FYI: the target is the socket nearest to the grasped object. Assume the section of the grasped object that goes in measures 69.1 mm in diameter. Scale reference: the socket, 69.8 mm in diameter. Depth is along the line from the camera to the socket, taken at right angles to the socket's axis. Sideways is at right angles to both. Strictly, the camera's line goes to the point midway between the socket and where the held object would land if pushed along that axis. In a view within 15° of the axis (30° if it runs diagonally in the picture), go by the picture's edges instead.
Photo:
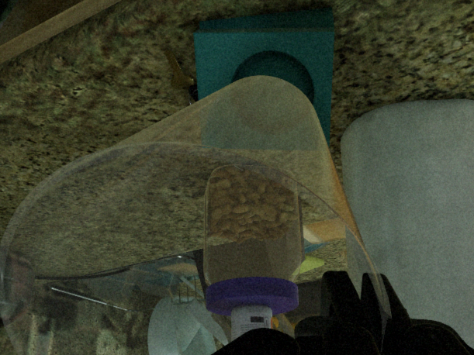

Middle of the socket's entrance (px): (271, 94)
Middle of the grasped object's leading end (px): (263, 129)
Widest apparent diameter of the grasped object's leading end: 105 px
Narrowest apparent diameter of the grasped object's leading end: 99 px
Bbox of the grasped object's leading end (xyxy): [211, 77, 315, 177]
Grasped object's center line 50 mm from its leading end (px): (251, 160)
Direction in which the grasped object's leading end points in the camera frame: [0.15, -0.45, 0.88]
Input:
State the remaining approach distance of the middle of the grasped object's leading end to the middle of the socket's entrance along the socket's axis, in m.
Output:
Unclear at this size: roughly 0.1150 to 0.1600 m. A closer look would settle it.
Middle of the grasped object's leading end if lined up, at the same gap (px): (249, 147)
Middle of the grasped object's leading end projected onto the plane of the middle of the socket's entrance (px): (282, 80)
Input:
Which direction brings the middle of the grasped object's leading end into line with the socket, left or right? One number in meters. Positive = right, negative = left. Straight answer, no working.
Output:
-0.0038
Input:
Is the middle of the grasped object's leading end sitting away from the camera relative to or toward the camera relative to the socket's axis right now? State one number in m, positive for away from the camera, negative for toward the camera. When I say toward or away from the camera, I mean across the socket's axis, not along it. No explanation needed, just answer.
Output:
-0.0139
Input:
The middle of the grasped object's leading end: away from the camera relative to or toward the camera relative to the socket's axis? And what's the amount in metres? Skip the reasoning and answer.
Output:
Toward, 0.0139 m
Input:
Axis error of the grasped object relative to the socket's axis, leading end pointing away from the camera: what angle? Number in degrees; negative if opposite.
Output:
1
